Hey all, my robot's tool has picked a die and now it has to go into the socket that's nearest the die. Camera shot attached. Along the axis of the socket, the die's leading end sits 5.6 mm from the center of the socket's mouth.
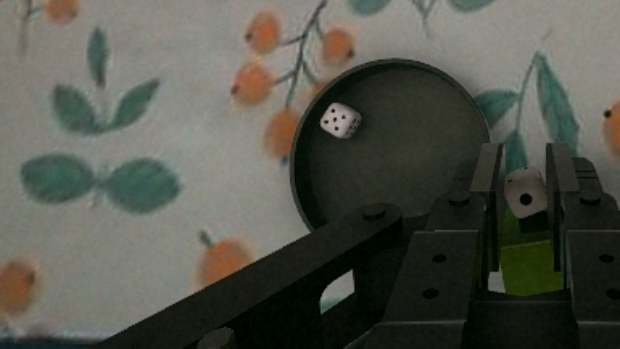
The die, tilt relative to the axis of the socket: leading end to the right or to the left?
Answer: Right
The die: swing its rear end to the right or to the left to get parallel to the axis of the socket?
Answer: Right
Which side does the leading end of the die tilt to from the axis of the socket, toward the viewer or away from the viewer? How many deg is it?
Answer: Away, 0.2 degrees
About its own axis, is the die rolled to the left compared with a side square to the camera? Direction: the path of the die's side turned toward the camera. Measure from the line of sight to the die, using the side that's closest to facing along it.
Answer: Yes
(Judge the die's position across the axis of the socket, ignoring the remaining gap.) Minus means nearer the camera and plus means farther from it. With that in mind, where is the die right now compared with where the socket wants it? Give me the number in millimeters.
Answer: -2.0 mm
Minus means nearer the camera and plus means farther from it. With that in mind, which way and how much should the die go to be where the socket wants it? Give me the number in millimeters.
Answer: +2.0 mm
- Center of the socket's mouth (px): x=539, y=220
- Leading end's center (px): x=533, y=207
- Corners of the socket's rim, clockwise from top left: x=518, y=214, x=559, y=208, x=563, y=228, x=518, y=234
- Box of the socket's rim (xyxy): [518, 208, 563, 234]
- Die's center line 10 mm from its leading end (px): x=520, y=180
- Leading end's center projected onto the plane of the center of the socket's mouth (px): x=536, y=224
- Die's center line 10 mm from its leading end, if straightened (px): x=528, y=178
